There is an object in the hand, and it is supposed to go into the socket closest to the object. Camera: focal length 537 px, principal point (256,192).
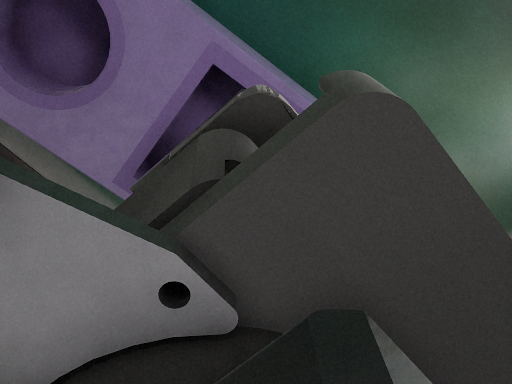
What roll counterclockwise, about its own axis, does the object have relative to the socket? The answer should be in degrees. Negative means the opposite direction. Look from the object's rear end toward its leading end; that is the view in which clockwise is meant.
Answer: -12
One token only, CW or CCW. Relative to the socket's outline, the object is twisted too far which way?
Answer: CW
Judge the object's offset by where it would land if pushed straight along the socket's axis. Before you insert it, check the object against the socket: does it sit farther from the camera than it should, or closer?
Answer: Farther
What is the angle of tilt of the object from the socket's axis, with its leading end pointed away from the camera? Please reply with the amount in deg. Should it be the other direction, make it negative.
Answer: -1
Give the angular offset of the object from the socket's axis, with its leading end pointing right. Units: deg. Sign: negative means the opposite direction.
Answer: -1
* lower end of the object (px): (225,180)
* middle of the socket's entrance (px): (217,155)
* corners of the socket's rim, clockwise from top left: (213,63), (304,132), (221,236), (132,176)
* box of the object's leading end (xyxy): [131, 87, 319, 262]
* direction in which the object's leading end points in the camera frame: [-0.04, -0.37, 0.93]
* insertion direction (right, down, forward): [-0.02, -0.34, 0.94]
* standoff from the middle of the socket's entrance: 21.0 mm
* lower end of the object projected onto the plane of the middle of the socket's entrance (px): (227,163)
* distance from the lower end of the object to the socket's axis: 5.0 mm
